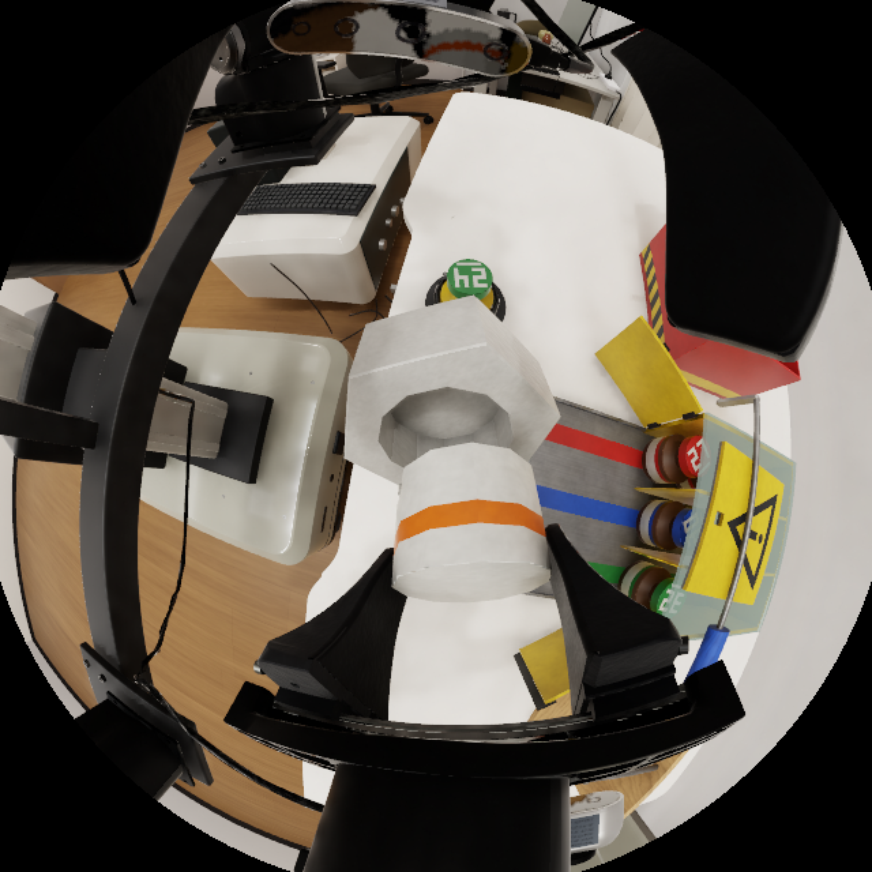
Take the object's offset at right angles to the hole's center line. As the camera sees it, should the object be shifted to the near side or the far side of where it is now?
the near side
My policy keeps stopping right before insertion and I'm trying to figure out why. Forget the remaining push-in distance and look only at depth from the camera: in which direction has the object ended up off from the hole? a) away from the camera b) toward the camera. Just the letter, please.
a
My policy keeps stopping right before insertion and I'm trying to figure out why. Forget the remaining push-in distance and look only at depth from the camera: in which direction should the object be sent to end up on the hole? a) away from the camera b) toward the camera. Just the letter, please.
b
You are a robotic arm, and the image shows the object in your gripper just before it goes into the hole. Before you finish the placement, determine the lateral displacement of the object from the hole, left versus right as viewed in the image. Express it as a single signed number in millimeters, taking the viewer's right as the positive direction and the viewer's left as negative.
+8.2 mm
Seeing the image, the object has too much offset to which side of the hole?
The right
